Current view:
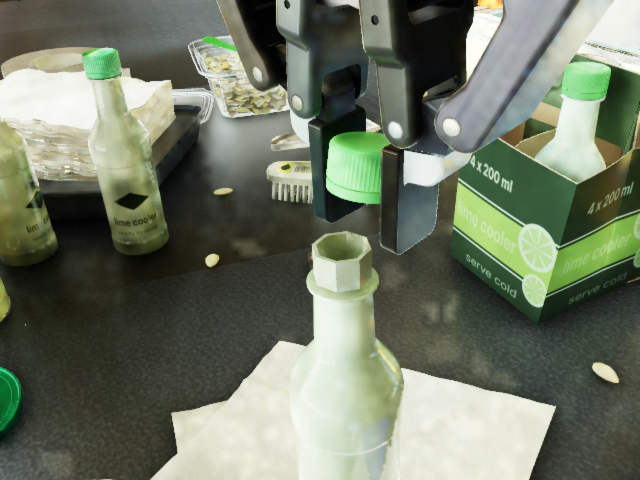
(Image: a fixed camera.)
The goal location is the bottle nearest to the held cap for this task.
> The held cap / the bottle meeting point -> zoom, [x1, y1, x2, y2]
[260, 110, 440, 290]
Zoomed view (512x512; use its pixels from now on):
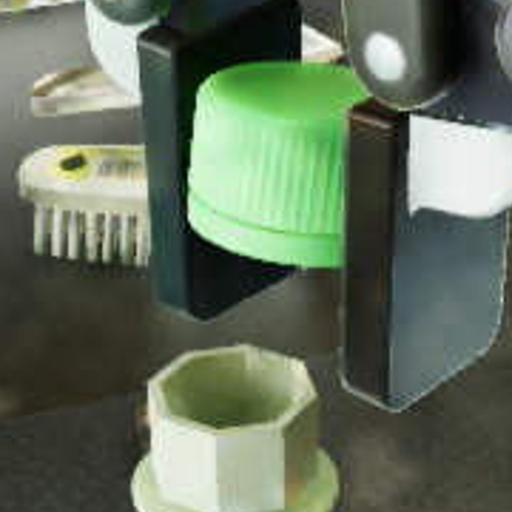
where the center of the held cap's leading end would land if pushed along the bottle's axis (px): (300, 395)
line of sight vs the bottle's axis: 57°
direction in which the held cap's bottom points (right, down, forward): [-0.07, 0.90, 0.43]
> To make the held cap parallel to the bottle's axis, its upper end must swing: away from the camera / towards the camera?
towards
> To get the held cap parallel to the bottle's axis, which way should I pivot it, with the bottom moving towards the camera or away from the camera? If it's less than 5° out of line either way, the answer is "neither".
away
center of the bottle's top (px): (230, 388)
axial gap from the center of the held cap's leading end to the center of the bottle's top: 24 mm
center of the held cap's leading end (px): (300, 223)
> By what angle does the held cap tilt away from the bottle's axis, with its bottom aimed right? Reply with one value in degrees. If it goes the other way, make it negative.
-6
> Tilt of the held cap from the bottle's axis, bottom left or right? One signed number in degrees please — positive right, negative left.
-6
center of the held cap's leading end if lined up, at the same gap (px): (227, 217)
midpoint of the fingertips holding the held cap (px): (328, 318)
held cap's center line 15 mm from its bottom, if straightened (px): (301, 102)
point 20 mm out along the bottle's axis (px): (227, 244)
